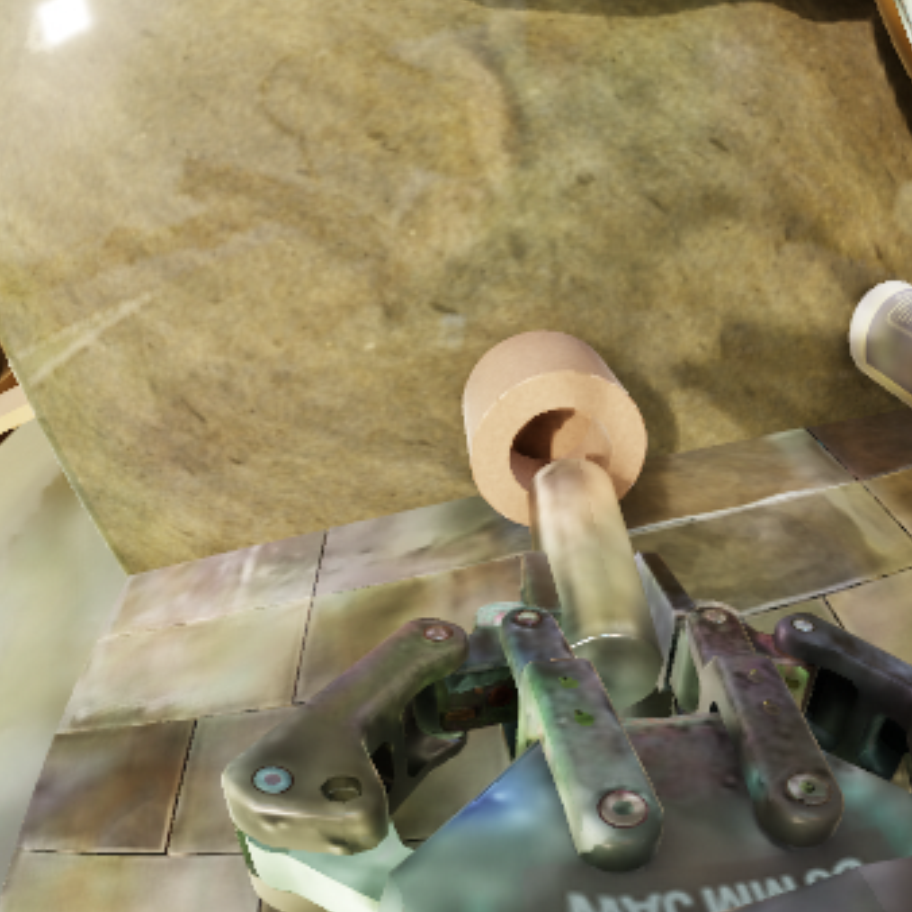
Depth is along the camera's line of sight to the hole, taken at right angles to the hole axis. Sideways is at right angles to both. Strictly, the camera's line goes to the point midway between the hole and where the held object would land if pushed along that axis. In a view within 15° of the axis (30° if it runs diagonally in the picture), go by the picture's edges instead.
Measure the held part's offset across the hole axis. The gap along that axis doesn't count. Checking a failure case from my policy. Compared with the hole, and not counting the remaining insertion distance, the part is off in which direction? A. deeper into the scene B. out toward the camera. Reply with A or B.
A

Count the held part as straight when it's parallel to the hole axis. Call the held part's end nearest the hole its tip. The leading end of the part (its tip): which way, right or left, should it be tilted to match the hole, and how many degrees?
Left, 5°
